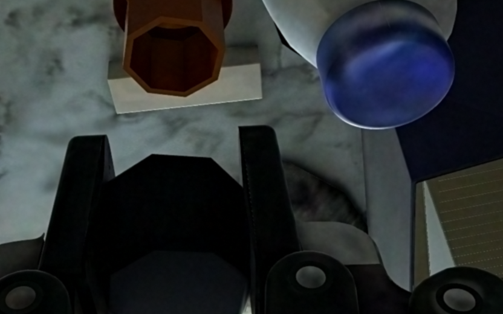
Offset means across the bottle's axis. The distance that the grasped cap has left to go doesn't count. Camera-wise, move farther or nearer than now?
Nearer

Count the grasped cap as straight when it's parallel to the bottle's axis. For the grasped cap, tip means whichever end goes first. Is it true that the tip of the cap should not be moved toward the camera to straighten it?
No
